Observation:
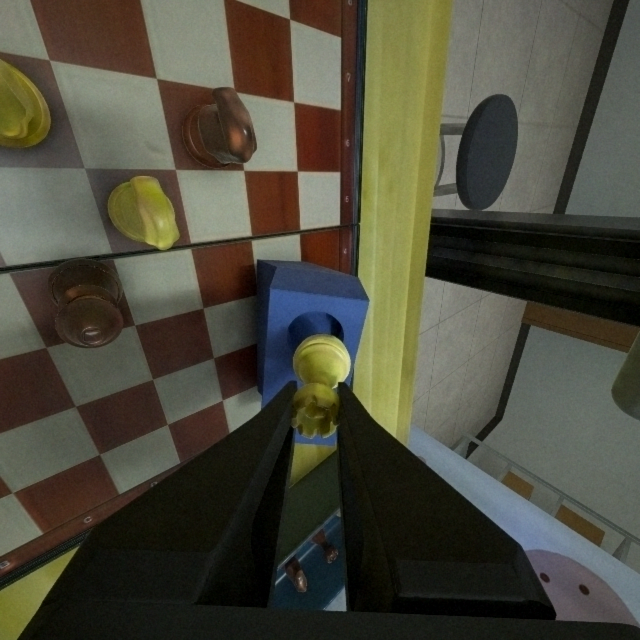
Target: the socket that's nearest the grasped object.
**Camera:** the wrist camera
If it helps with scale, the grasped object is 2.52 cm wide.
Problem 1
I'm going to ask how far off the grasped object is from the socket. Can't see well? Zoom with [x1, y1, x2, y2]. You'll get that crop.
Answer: [160, 240, 380, 460]
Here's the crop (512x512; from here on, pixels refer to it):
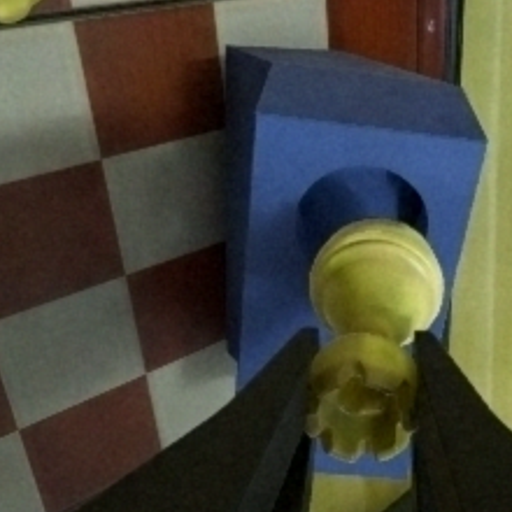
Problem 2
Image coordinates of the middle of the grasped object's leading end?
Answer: (378, 269)
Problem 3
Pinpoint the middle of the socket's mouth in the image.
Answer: (361, 226)
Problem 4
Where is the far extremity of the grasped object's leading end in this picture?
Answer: (380, 319)
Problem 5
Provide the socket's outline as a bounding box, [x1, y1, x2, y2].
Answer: [294, 165, 427, 281]
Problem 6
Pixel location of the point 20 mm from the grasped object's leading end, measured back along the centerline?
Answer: (370, 328)
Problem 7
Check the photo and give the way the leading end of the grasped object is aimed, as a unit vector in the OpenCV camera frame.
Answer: [0.07, -0.38, 0.92]
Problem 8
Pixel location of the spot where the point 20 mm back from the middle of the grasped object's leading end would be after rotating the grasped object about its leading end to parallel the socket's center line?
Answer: (382, 335)
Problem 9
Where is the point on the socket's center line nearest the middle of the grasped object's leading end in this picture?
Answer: (362, 257)
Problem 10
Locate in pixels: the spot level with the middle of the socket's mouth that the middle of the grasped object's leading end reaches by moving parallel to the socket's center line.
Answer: (376, 237)
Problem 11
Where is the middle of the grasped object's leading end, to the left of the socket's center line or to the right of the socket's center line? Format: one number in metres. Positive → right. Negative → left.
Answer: 0.0030
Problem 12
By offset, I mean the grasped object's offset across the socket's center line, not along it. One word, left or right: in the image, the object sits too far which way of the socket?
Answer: right
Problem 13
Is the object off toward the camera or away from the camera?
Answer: away from the camera
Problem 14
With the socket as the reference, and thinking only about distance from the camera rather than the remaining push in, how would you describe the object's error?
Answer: Further from the camera than the target
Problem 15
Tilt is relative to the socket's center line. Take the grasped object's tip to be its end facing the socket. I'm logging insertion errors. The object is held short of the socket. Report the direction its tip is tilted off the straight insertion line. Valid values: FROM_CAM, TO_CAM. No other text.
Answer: FROM_CAM
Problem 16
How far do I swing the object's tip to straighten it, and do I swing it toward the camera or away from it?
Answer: 4°, toward the camera
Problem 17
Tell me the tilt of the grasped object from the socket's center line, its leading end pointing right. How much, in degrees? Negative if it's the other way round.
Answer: 6
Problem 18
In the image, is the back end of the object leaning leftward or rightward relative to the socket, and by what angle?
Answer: Leftward, 6°
